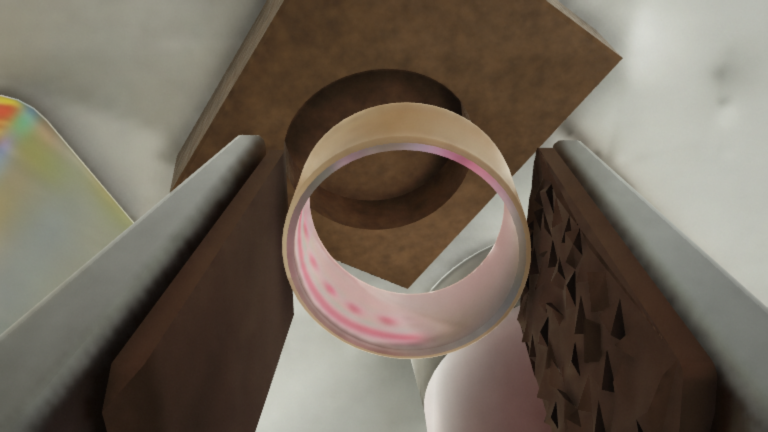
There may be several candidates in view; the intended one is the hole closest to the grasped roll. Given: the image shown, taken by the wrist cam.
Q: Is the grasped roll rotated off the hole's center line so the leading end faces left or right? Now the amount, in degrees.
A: 7 degrees right
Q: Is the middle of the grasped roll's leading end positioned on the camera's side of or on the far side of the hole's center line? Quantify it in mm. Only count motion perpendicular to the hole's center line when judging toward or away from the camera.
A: 10.6 mm to the camera's side
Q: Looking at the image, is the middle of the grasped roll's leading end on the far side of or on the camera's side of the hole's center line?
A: Camera's side
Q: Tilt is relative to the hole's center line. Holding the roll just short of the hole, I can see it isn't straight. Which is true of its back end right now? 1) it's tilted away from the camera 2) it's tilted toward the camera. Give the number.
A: 2
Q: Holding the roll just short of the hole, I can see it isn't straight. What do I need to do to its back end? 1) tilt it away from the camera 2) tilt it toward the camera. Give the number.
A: 1
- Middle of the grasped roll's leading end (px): x=405, y=209
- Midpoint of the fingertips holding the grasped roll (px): x=405, y=235
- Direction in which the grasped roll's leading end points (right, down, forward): [0.04, -0.39, 0.92]
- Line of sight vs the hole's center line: 35 degrees
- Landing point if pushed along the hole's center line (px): x=378, y=108
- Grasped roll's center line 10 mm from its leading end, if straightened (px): x=417, y=255
